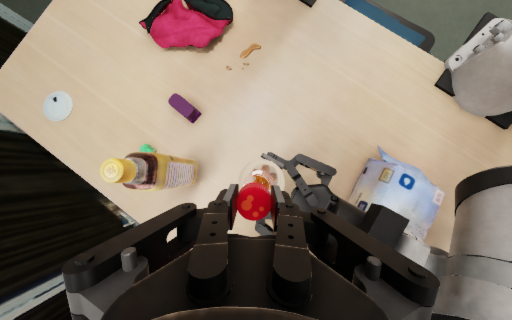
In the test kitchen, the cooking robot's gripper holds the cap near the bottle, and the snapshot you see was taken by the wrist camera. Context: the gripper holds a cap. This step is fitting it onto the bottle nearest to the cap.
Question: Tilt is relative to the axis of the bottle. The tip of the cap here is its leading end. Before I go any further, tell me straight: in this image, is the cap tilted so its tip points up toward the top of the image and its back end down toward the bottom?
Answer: Yes
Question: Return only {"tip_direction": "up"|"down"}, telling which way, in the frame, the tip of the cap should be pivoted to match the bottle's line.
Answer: {"tip_direction": "down"}
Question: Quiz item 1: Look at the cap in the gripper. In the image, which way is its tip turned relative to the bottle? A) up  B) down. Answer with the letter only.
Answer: A
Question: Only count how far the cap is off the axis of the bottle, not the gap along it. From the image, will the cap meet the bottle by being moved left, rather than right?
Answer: No
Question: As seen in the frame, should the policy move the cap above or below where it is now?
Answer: Above
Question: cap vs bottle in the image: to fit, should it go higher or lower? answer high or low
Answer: high
